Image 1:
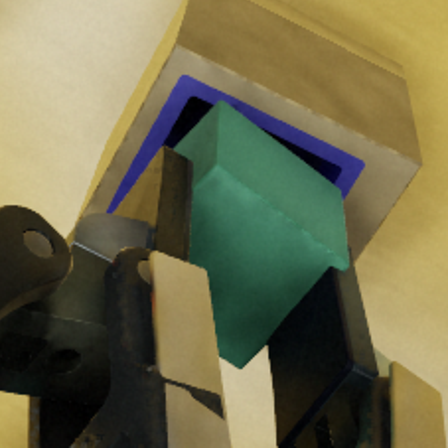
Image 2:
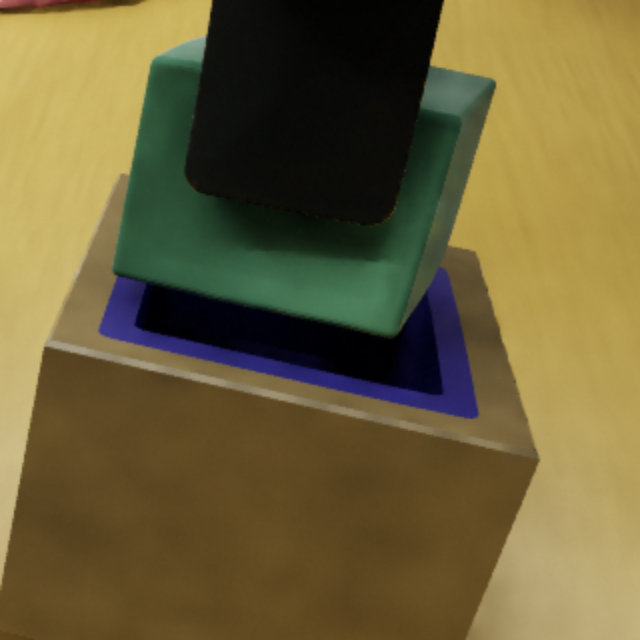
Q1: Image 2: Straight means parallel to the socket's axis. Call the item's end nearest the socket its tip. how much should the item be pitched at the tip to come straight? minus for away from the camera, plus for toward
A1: -3.7°
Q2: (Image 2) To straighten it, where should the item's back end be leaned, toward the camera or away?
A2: It should be leaned toward the camera.
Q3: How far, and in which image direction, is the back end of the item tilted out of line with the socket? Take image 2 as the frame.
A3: 2.7° to the left
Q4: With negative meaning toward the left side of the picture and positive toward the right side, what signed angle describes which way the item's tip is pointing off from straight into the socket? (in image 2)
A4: +2.7°
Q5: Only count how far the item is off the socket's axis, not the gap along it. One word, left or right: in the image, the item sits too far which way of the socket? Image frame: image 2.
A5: left
